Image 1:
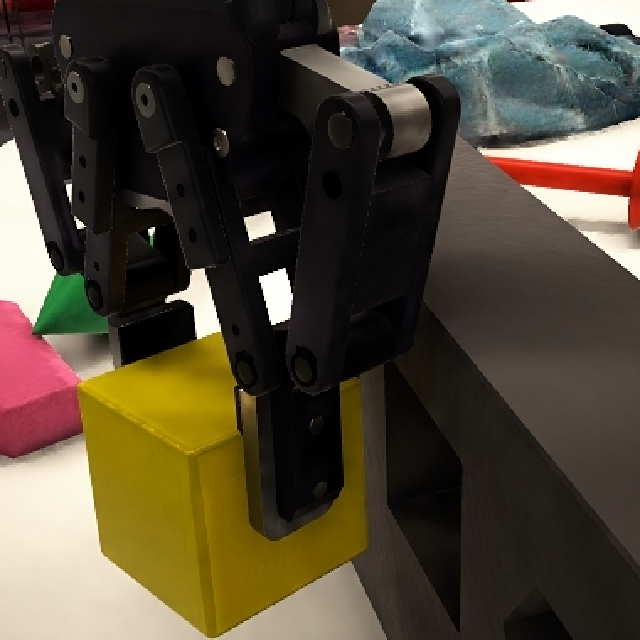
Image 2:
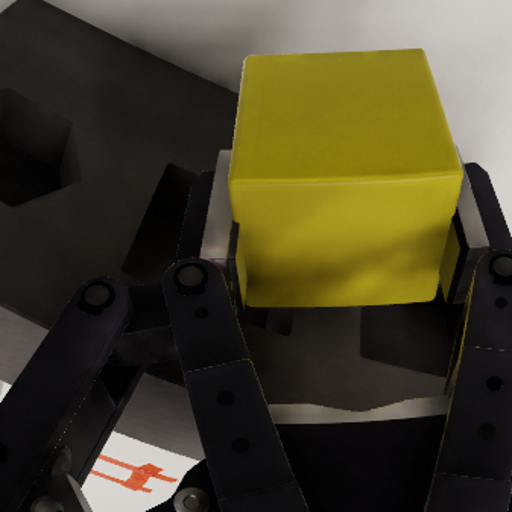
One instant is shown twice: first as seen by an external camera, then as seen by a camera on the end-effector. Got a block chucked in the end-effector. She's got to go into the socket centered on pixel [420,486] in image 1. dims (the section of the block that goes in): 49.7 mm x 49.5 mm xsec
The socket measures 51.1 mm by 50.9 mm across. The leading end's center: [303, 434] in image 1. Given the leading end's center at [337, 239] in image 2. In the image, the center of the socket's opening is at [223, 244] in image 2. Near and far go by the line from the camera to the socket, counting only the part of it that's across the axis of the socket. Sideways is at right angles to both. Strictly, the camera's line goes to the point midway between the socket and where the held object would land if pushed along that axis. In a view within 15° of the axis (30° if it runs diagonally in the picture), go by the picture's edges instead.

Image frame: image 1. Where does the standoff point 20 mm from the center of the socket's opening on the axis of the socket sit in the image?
[341, 504]
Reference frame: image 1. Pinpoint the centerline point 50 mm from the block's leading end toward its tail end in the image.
[140, 509]
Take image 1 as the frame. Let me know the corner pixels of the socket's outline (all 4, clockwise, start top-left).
[383, 346], [463, 462], [459, 637], [387, 504]
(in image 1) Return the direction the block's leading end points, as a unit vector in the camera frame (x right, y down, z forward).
[0.76, -0.28, 0.59]
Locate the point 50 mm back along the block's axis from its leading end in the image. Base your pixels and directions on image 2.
[340, 106]
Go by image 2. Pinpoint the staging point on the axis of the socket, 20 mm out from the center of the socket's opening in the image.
[247, 204]
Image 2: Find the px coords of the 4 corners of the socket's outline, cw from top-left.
[168, 160], [306, 217], [290, 337], [118, 271]
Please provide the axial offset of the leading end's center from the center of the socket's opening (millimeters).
22 mm
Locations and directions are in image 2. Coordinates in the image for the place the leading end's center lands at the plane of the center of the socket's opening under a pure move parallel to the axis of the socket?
[305, 280]
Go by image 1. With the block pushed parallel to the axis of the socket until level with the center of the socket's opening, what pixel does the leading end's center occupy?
[382, 417]
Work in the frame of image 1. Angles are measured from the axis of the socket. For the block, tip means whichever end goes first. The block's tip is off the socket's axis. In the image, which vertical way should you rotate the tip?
Down
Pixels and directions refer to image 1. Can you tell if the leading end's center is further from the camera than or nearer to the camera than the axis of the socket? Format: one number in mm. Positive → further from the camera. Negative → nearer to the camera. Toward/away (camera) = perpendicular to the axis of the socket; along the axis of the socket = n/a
20
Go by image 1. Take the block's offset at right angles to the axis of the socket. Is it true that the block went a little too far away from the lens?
Yes
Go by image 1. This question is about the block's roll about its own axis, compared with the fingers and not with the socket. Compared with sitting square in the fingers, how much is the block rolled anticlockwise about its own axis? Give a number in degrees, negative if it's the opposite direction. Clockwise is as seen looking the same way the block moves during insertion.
0
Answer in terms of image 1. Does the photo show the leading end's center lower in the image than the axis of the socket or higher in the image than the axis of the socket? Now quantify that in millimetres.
higher, 19 mm
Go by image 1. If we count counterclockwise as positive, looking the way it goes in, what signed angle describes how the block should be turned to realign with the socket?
-6°
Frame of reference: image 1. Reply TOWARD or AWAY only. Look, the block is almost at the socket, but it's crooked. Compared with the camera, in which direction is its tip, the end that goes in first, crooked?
AWAY
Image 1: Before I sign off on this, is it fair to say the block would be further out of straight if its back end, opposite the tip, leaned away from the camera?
No
